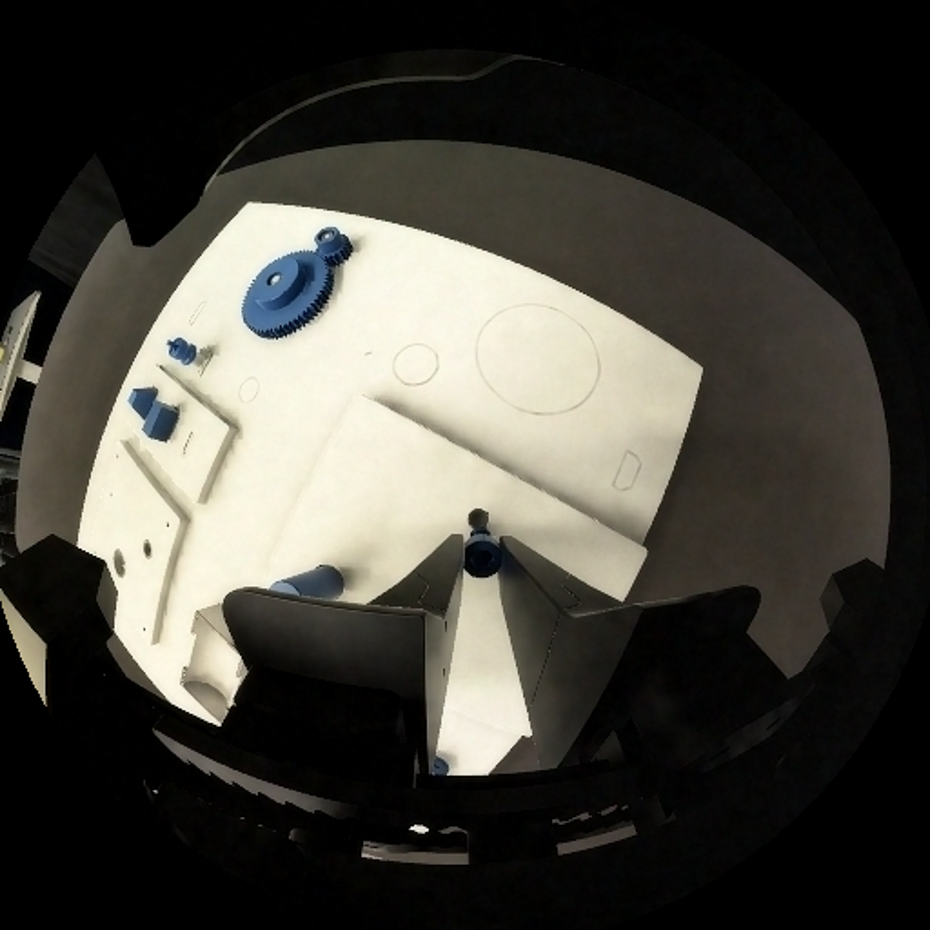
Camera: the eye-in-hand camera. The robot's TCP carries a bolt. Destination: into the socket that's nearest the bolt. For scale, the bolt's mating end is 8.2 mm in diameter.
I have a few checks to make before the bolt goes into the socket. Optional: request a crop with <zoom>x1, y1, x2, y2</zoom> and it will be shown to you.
<zoom>400, 460, 590, 650</zoom>
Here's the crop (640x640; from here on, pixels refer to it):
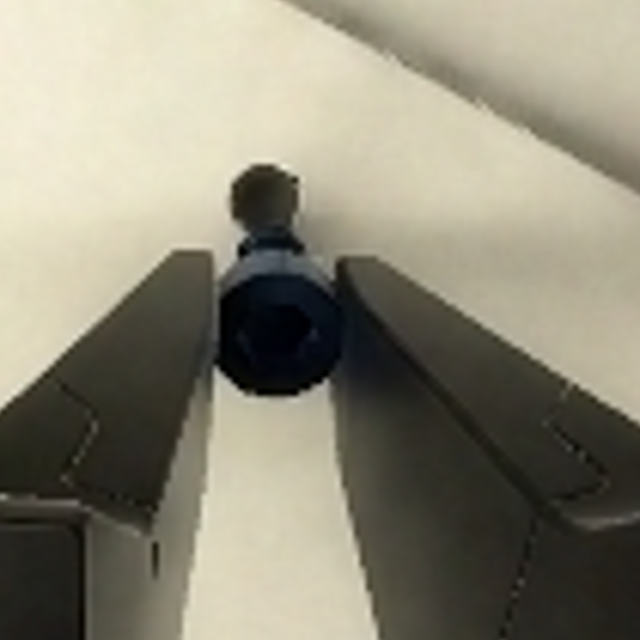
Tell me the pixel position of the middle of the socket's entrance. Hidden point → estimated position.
(266, 200)
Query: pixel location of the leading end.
(270, 257)
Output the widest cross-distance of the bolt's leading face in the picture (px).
70 px
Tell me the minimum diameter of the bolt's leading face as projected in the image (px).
67 px
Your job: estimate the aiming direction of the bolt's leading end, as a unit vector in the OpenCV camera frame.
[0.02, -0.05, 1.00]
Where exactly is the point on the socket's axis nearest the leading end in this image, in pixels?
(266, 201)
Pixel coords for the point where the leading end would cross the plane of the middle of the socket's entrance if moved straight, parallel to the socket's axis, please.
(270, 254)
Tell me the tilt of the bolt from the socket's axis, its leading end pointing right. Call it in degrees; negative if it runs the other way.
-1
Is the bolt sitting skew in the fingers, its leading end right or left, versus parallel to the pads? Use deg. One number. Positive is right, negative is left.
4
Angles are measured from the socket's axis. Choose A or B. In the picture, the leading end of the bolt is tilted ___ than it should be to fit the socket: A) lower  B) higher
B
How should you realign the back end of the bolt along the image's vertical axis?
Tilt it up
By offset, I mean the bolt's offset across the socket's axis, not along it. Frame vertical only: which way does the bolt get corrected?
Toward the top
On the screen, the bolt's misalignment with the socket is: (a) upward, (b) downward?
(b) downward
